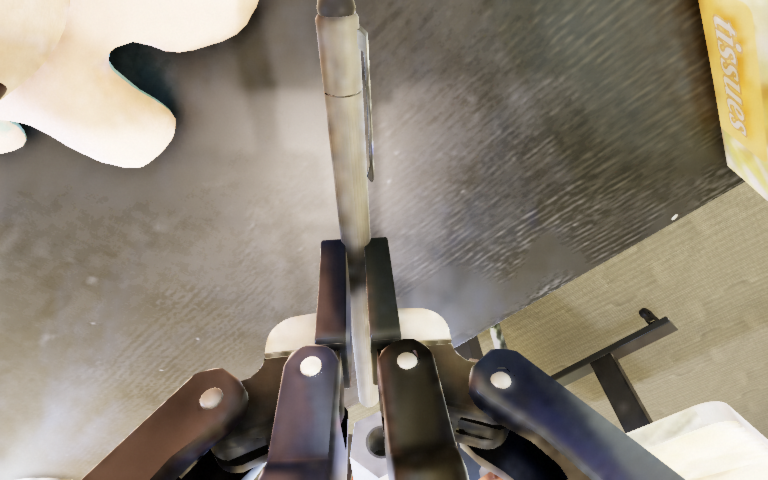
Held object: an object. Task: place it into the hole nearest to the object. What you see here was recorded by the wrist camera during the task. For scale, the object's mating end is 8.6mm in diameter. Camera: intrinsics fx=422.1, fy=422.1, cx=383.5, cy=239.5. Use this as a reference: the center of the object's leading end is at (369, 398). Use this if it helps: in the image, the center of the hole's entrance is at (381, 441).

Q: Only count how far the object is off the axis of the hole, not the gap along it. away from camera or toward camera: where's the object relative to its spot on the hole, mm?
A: away from camera, 5.1 mm
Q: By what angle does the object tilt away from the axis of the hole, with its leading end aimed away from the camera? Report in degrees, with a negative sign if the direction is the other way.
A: 0
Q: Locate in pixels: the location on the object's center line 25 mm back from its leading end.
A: (366, 366)
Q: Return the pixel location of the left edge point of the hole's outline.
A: (367, 442)
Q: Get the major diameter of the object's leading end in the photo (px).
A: 20
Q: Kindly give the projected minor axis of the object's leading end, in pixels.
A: 19
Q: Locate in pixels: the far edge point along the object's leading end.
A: (368, 389)
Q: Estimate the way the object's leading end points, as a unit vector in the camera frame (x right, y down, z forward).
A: [0.02, 0.75, 0.66]
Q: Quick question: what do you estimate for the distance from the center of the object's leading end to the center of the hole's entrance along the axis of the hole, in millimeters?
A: 31.2
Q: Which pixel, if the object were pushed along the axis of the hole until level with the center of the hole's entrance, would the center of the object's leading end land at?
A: (371, 431)
